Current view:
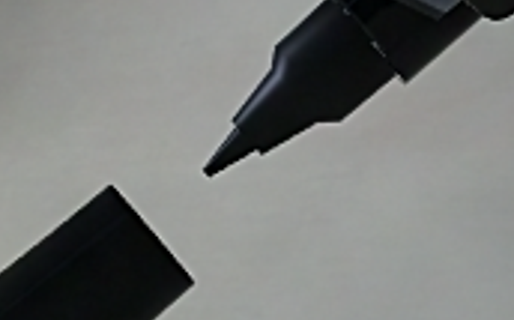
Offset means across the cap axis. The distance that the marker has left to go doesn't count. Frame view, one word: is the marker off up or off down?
up
